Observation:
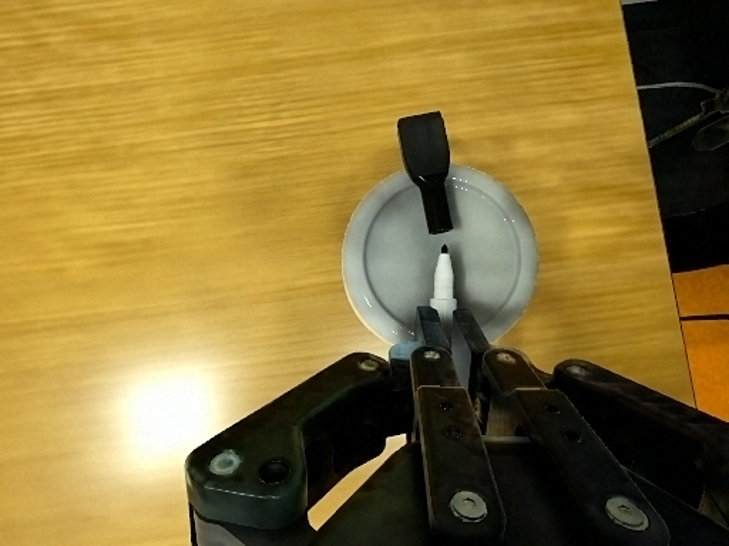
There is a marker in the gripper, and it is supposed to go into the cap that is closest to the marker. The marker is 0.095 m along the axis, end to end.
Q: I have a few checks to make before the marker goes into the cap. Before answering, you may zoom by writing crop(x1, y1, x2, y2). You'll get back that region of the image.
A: crop(350, 190, 500, 340)
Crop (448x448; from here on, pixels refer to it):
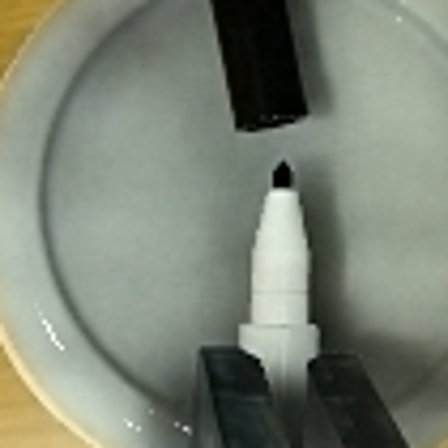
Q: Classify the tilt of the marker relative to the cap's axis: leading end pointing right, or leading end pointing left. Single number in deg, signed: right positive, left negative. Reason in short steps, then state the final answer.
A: Leading end at [283, 159]
20 mm back along its center line: [279, 316]
If it were straight, that would be at [314, 313]
The difference has a component of 34.5 px left
At about 8.03 px/mm, that's 34.5 / 8.03 = 4.3 mm
Its back end leans asin(4.3 / 20) = 12° that way, so its leading end points right
=> 12
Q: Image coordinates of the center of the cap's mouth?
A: [272, 124]
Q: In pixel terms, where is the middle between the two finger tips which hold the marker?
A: [269, 416]
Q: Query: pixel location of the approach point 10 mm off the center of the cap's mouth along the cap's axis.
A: [287, 198]
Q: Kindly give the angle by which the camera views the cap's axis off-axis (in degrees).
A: 82 degrees
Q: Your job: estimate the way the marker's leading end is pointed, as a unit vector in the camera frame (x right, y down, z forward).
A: [0.03, -1.00, 0.04]
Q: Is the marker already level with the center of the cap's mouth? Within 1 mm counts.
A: No
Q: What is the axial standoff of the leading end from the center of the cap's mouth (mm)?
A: 5.3 mm
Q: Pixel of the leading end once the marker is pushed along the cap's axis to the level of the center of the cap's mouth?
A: [275, 118]
